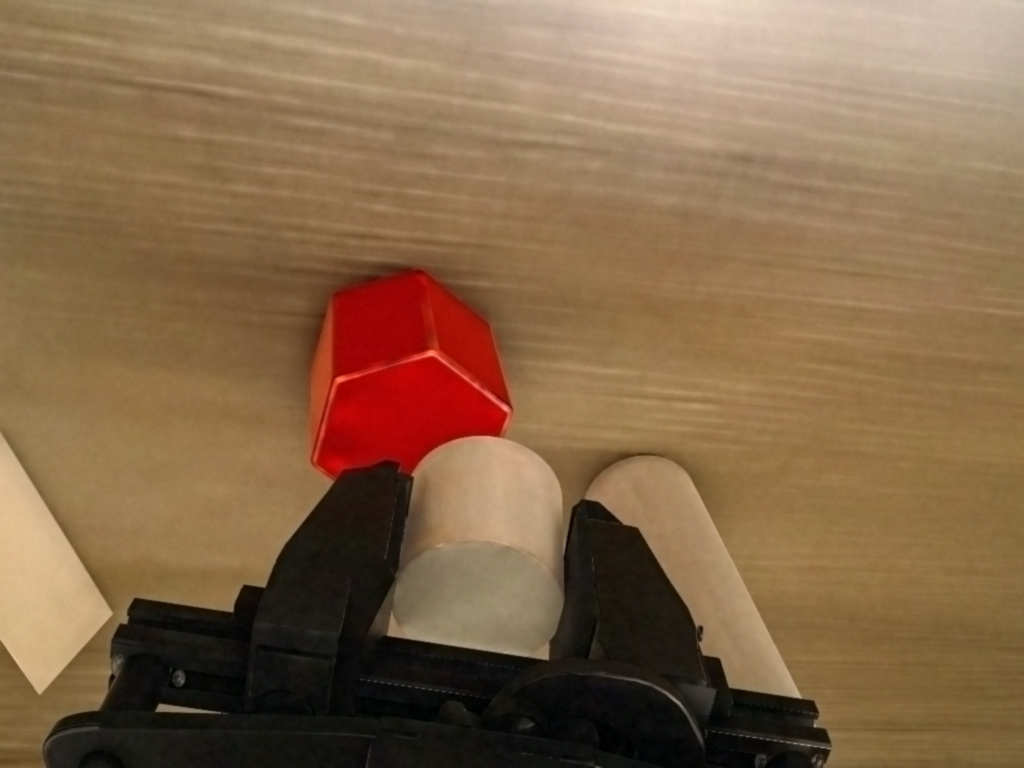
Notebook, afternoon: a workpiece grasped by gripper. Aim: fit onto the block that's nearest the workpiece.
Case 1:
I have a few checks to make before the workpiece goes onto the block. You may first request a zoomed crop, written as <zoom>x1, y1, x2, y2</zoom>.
<zoom>230, 240, 700, 710</zoom>
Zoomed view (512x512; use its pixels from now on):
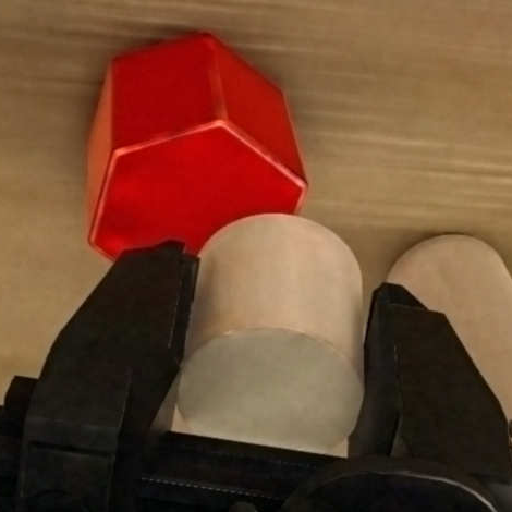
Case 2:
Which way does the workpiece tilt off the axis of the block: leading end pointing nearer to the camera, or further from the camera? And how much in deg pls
nearer, 1.8°
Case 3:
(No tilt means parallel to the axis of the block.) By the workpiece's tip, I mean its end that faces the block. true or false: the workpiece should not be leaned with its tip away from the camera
false
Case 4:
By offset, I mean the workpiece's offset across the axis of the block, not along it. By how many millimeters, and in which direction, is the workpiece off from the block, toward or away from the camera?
1 mm away from the camera
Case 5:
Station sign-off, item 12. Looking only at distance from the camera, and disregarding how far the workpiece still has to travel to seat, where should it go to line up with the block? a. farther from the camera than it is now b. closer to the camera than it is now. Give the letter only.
b
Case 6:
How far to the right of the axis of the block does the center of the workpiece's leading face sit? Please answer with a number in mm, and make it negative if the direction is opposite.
12
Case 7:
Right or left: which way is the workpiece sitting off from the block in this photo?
right
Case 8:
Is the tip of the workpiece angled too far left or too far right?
Too far right
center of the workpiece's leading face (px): x=277, y=280
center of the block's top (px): x=198, y=216
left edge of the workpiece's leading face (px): x=194, y=284
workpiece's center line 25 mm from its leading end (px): x=269, y=381
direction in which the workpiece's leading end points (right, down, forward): [0.03, -0.54, 0.84]
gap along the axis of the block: 22 mm
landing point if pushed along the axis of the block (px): x=265, y=213
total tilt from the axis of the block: 9.7°
